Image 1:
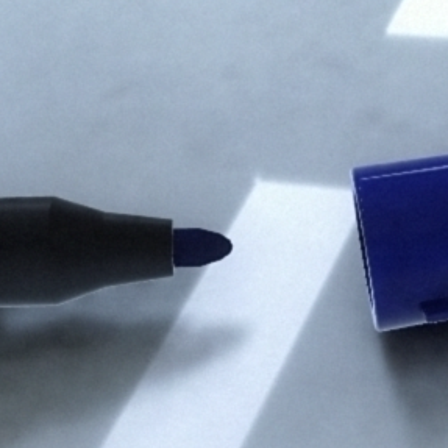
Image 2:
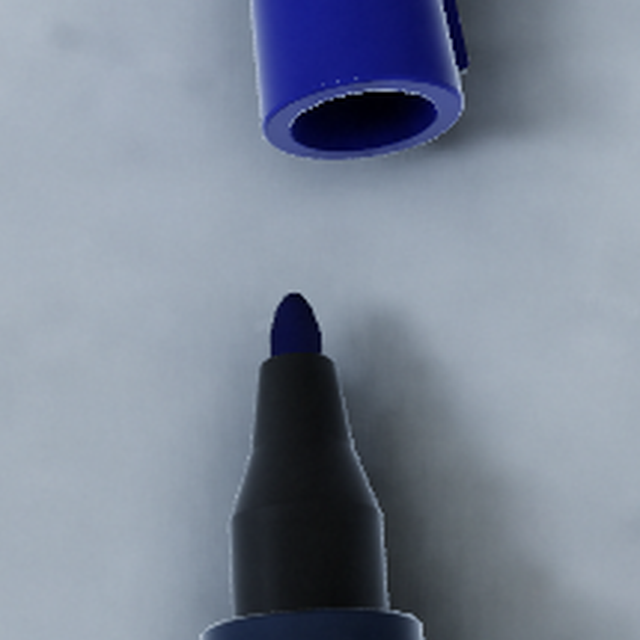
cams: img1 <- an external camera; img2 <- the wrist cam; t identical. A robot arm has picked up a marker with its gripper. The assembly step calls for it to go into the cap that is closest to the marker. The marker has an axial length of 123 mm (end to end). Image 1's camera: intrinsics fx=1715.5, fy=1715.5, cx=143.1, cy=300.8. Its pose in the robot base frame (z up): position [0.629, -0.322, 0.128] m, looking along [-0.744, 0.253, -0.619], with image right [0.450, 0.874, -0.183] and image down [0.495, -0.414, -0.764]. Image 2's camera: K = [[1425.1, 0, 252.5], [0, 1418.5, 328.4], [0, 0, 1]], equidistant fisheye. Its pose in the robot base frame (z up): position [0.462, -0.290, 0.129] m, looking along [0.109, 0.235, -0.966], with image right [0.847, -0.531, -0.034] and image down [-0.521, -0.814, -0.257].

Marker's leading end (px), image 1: (233, 246)
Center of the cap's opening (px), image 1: (363, 249)
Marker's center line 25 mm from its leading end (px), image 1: (21, 251)
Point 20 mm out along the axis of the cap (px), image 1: (186, 278)
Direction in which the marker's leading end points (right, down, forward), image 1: [1.00, -0.02, -0.07]
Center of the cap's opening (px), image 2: (363, 122)
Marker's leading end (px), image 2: (293, 293)
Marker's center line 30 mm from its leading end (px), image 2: (310, 624)
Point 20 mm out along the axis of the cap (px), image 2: (394, 332)
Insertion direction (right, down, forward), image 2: [-0.11, -0.96, 0.26]
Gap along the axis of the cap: 14.6 mm
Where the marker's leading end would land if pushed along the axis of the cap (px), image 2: (274, 144)
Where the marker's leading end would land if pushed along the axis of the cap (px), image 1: (356, 226)
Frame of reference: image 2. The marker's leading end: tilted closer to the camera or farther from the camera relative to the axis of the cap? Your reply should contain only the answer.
Farther
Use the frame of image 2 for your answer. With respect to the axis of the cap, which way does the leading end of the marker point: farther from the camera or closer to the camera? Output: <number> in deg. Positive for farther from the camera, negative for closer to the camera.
7.3
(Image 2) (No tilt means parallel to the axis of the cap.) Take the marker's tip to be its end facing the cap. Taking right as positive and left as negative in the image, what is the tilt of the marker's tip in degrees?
3.4°
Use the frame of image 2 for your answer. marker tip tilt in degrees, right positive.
3.4
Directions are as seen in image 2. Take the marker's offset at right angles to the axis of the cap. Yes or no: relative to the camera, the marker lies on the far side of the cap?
Yes
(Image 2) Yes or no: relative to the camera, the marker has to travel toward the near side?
Yes
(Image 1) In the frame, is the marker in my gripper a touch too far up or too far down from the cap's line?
up
